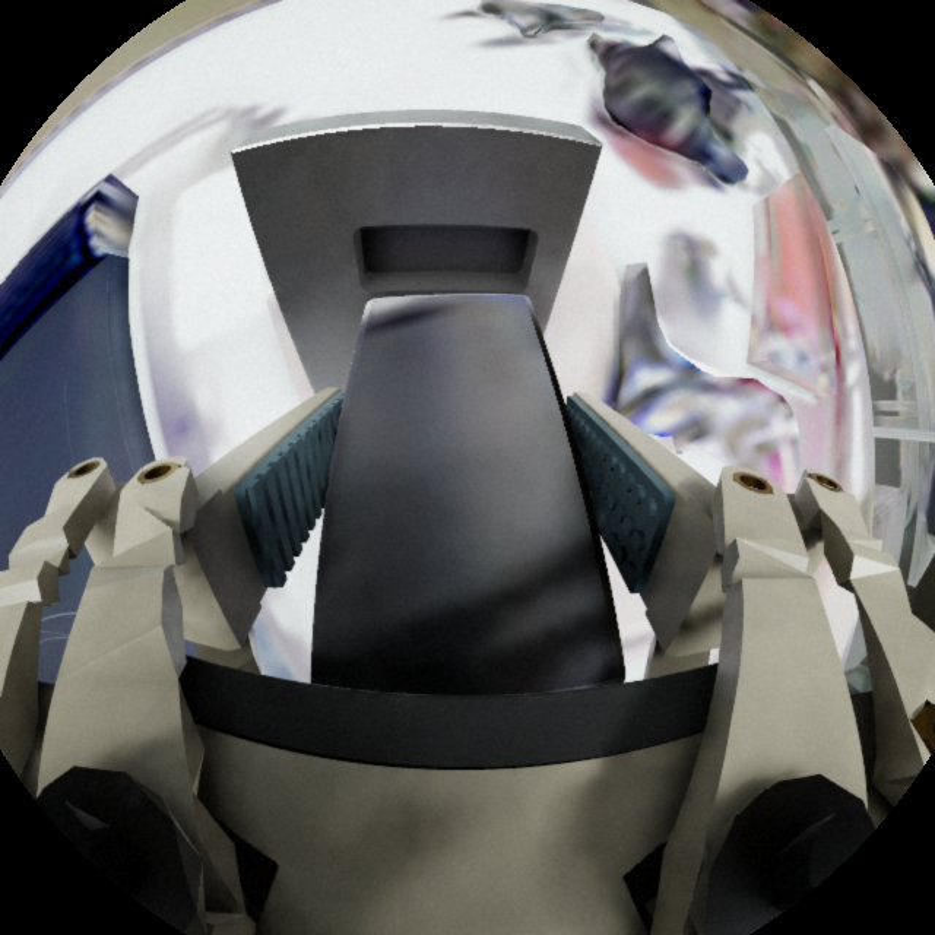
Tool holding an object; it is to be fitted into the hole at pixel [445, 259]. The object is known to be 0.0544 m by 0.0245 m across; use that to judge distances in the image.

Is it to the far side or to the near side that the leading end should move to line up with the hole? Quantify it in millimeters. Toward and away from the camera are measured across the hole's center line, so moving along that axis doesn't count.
near side, 23.2 mm
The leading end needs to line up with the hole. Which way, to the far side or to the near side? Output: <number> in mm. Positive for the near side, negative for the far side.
23.2
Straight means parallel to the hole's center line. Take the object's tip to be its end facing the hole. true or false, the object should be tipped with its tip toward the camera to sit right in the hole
true
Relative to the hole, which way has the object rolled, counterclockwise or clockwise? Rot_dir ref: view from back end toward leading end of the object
counterclockwise
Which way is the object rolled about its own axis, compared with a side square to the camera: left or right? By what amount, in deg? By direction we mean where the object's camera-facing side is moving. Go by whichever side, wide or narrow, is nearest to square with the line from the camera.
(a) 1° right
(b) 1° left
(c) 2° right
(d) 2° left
c
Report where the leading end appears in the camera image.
[448, 321]
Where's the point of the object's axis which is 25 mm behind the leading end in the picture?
[450, 368]
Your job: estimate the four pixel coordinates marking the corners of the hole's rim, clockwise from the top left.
[351, 227], [540, 230], [525, 293], [361, 292]
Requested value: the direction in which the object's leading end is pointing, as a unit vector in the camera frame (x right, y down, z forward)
[-0.06, -0.83, 0.55]
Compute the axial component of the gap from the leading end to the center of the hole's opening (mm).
4.3 mm
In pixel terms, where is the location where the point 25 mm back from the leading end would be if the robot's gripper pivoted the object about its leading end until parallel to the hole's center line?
[450, 376]
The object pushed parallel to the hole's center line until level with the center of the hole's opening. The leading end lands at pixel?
[448, 313]
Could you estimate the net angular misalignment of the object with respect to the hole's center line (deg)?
8°
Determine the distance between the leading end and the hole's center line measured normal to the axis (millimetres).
23.2 mm
